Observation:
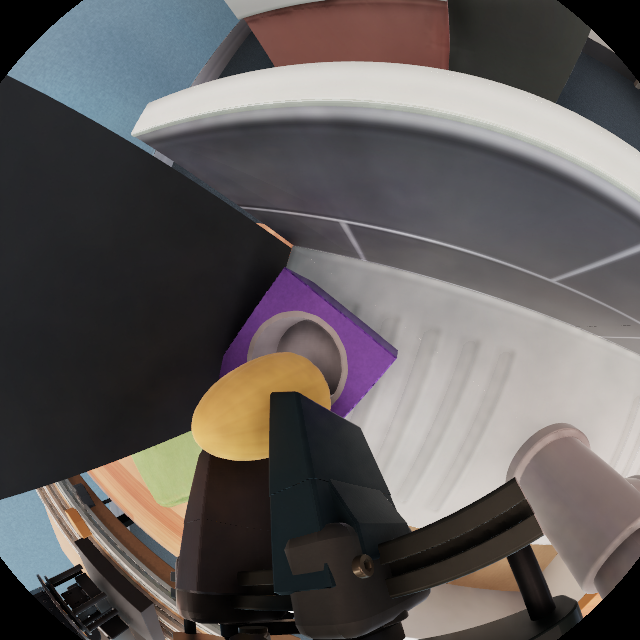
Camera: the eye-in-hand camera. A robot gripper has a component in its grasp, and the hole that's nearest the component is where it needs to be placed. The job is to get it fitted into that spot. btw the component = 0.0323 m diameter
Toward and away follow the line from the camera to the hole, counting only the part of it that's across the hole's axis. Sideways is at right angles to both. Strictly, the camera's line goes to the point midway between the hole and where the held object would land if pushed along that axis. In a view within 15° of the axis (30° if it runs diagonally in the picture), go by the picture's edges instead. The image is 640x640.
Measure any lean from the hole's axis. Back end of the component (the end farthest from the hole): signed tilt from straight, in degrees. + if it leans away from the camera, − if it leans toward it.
4°
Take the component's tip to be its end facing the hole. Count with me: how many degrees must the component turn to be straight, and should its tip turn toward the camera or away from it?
4 degrees, away from the camera.
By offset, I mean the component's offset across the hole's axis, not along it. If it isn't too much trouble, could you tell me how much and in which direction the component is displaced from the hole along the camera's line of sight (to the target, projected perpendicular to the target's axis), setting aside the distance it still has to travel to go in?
5 mm away from the camera
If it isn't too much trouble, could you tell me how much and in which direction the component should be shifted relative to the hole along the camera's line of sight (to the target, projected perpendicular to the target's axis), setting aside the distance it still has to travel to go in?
5 mm toward the camera
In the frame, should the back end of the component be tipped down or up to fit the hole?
down
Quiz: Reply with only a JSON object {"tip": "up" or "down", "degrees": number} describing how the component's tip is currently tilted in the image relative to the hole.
{"tip": "down", "degrees": 3}
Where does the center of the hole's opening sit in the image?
[293, 365]
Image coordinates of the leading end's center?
[287, 397]
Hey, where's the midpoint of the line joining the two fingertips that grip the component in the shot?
[269, 428]
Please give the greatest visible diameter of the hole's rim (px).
97 px
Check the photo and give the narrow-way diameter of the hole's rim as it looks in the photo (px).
89 px
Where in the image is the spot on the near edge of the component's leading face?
[326, 380]
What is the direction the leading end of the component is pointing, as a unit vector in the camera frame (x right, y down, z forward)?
[0.36, 0.05, 0.93]
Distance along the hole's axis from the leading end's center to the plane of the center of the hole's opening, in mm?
5 mm
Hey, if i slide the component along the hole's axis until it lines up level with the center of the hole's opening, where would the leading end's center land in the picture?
[292, 394]
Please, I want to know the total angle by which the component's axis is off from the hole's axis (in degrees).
4°
